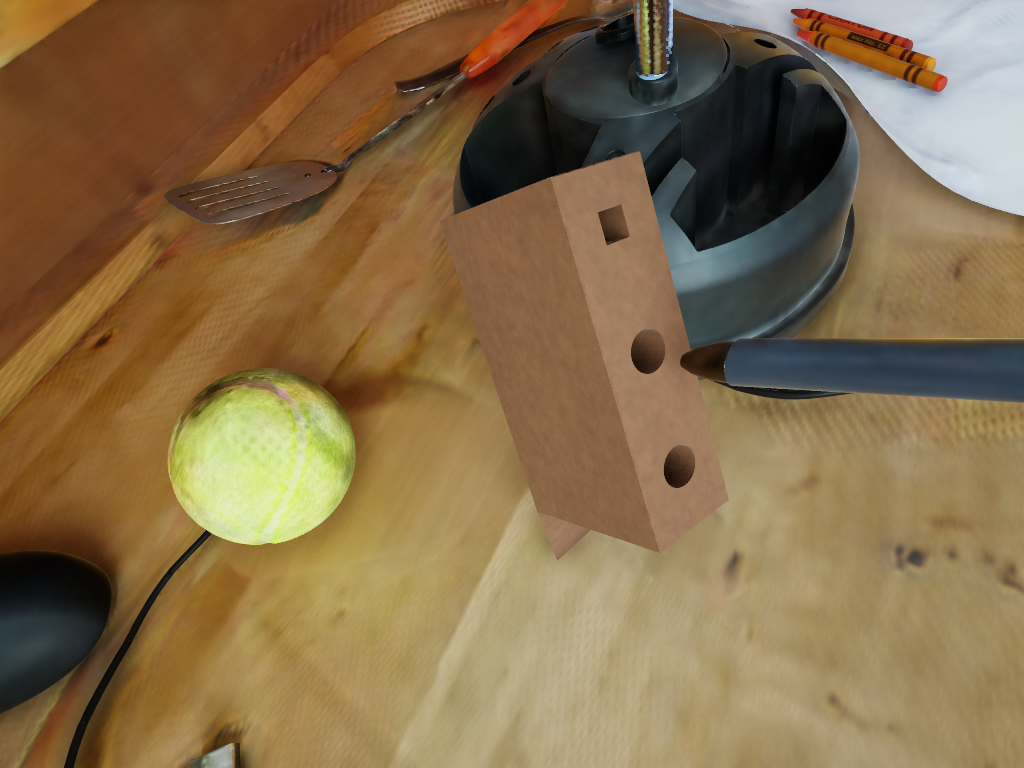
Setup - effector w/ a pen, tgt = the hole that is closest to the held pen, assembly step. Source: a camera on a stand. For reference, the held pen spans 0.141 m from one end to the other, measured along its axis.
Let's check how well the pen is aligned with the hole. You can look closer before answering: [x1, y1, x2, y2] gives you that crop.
[550, 240, 870, 560]
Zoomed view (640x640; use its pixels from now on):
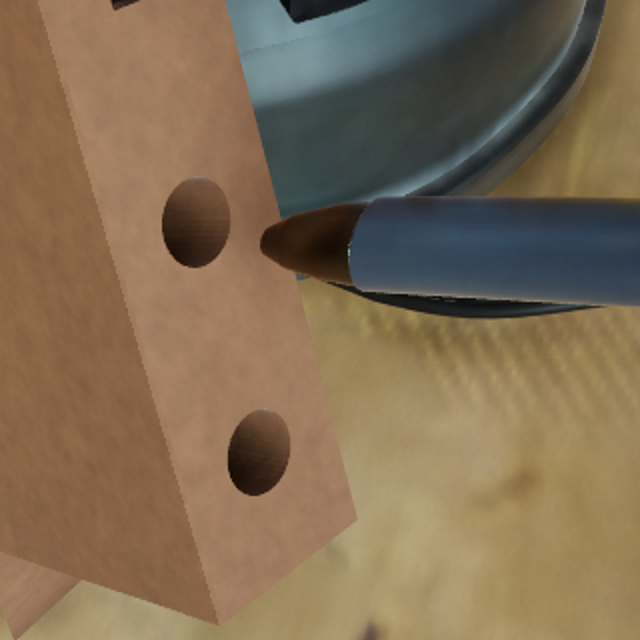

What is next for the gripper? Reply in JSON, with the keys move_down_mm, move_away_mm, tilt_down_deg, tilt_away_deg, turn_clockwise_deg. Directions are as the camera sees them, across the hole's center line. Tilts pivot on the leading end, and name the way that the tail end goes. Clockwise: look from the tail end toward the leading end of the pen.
{"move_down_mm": -2.2, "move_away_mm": -1.3, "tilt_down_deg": -1, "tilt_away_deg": -9, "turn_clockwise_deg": 0}

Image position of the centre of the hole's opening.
(196, 222)

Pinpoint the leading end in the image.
(266, 242)

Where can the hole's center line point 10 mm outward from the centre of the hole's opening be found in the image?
(265, 221)

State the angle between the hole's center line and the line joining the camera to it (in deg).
45

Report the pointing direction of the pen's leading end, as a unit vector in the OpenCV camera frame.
[-0.68, -0.05, 0.74]

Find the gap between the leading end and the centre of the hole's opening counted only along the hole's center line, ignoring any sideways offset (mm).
8.9

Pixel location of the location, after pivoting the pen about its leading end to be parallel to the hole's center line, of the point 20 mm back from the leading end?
(430, 242)
